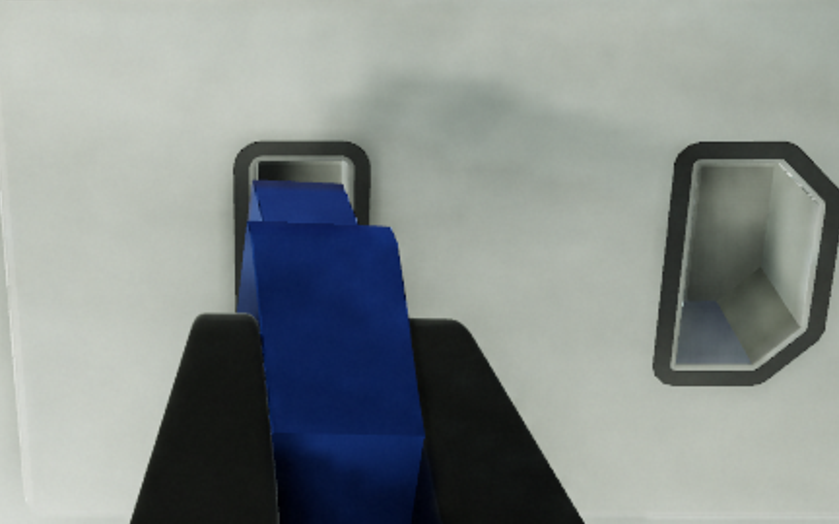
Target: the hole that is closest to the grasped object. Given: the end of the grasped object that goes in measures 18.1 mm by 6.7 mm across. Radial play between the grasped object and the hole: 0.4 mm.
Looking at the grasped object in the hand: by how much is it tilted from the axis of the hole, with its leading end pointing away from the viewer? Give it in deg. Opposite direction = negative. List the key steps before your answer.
If it were straight, the grasped object would be seen about 27° from end-on
It's seen about 30° from end-on
Its rear end leans 30 - 27 = 3° away from the viewer, so its leading end points toward the viewer
Answer: -3
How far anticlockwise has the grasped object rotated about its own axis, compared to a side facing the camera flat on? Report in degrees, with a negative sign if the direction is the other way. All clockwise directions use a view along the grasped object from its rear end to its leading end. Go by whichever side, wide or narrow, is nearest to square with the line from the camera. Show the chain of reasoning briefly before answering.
Across its leading end, its midline runs from (240, 289) to (328, 292)
Square to the camera, that would run from (241, 302) to (328, 279)
So it's rolled about 19° clockwise
Answer: -19
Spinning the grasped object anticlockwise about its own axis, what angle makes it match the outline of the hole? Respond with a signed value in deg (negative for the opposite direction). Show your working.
Across its leading end, its midline runs from (240, 289) to (328, 292)
Matched to the hole, that would run from (239, 293) to (329, 288)
So it's rolled about 6° clockwise
Answer: 6
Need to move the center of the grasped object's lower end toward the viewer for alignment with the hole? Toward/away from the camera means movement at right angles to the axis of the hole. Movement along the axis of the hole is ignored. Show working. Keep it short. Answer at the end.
Leading end at (284, 291), hole at (301, 269)
Gap along the axis ≈ 13.3 mm
Pushed straight in, it lands at (283, 216)
Its miss has a component of 52.9 px toward the viewer
Scale that way ≈ 10.85 px/mm
Offset = 52.9 / 10.85 = 4.9 mm
Answer: no
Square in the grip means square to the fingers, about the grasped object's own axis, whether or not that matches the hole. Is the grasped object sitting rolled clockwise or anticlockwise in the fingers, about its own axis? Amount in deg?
1 deg clockwise
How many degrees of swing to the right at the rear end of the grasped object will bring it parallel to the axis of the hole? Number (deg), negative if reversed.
-7
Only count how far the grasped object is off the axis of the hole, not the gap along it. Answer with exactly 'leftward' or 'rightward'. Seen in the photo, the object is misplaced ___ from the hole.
leftward
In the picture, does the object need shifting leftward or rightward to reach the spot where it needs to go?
It needs shifting rightward.
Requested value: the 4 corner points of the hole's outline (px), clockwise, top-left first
(255, 161), (348, 161), (345, 370), (257, 370)
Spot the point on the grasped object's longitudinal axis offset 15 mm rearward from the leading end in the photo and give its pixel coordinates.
(313, 402)
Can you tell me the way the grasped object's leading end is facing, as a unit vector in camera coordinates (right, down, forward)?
[-0.11, -0.42, 0.90]
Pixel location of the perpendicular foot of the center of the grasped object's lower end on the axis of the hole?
(304, 348)
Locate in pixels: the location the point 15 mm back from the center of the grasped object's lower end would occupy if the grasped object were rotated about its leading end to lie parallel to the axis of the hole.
(285, 397)
